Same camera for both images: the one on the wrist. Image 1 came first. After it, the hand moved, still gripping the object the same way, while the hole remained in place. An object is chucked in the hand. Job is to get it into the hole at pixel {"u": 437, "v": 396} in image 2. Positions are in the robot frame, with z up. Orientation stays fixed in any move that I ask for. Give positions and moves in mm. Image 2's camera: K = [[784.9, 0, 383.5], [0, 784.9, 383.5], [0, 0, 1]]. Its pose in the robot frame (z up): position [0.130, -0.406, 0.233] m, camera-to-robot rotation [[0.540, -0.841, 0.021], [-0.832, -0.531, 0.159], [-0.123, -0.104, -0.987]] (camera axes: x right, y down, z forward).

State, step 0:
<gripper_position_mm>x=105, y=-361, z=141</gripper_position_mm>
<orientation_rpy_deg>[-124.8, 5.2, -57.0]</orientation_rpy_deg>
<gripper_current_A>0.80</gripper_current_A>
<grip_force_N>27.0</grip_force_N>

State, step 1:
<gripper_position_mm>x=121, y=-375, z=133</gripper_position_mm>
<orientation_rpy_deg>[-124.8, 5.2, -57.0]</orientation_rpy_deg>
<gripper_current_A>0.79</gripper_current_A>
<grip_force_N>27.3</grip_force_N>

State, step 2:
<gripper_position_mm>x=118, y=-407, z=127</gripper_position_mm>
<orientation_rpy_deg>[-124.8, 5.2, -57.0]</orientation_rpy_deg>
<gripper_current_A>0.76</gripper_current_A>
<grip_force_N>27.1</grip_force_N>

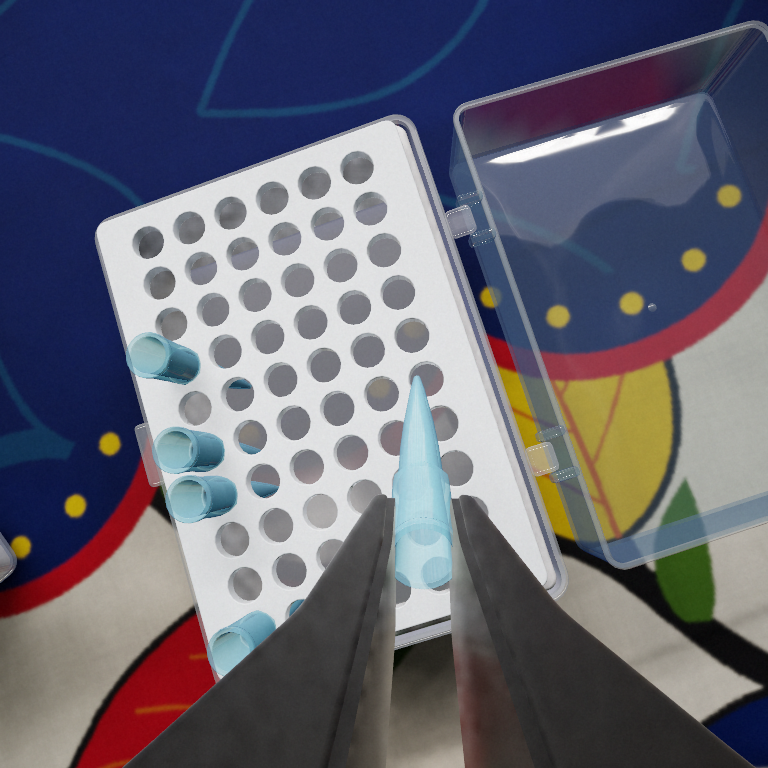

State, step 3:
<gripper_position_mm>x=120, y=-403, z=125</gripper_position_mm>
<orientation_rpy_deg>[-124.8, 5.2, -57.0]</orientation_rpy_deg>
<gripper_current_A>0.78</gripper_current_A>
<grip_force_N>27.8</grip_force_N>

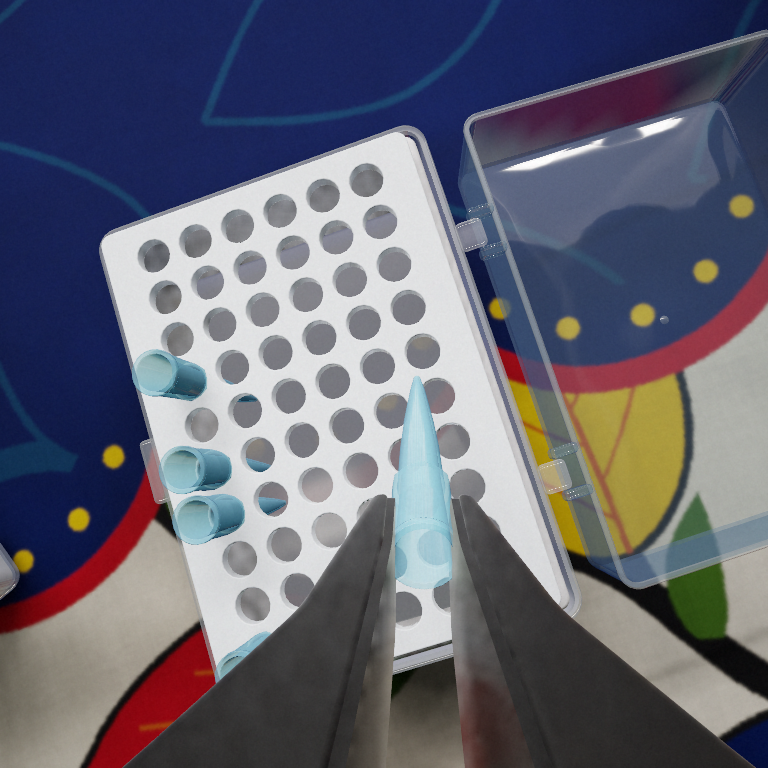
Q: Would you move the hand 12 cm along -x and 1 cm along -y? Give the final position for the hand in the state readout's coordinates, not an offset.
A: x=0, y=-413, z=125
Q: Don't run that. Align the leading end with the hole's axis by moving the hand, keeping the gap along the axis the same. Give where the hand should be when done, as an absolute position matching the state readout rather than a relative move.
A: x=120, y=-408, z=125
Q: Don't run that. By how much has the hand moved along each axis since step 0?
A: x=15, y=-42, z=-16
